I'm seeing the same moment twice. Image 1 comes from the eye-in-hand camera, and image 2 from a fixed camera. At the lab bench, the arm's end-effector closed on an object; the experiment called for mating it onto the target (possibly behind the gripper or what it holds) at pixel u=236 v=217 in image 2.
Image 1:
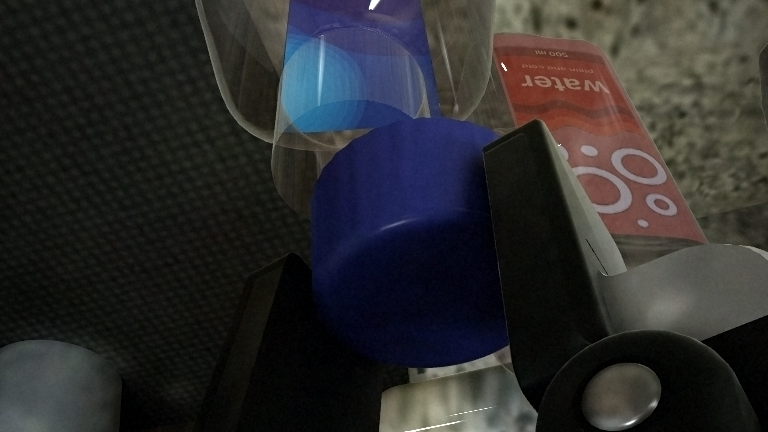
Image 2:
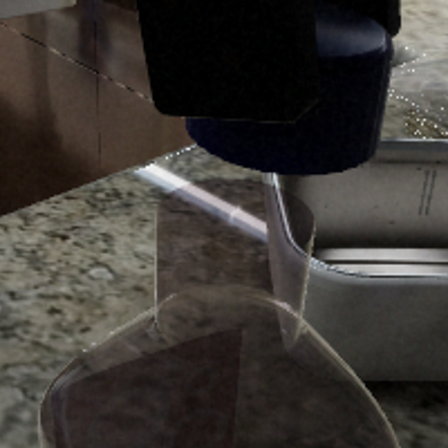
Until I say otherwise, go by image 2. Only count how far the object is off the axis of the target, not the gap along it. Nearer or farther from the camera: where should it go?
nearer

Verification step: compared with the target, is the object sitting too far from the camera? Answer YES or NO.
YES

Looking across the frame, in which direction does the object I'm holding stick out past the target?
To the right.

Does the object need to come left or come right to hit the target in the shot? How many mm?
Left, 6.0 mm

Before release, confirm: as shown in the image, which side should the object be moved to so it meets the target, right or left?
Left
